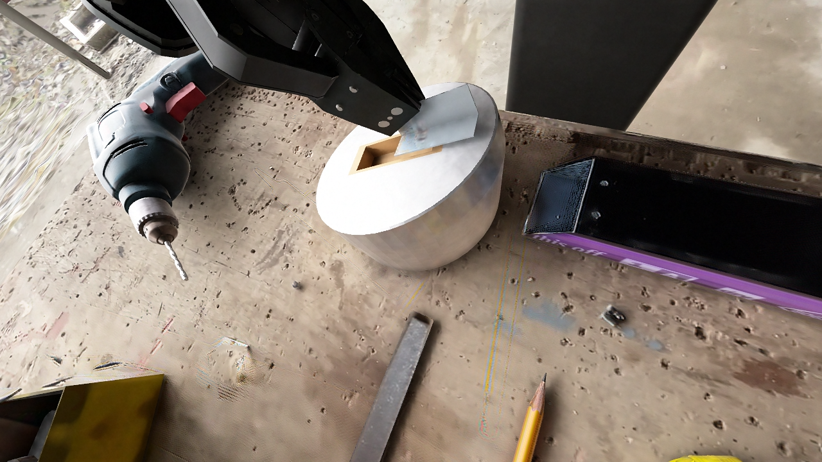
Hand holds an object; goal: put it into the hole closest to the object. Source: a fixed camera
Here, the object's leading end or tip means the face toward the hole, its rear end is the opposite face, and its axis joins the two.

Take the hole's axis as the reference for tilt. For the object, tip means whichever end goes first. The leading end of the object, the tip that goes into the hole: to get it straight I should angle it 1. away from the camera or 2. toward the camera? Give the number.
1
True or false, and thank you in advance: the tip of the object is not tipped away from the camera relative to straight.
True
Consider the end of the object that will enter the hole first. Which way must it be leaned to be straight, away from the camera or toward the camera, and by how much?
Away from the camera, 2°
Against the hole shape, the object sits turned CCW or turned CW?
CW
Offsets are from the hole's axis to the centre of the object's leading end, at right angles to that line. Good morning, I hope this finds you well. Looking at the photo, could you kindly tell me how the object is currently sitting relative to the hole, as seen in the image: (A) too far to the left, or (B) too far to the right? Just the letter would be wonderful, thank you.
B
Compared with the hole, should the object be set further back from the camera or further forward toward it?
Further back
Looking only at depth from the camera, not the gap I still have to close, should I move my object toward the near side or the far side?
Toward the far side.
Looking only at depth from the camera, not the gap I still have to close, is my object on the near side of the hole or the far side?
It's on the near side.
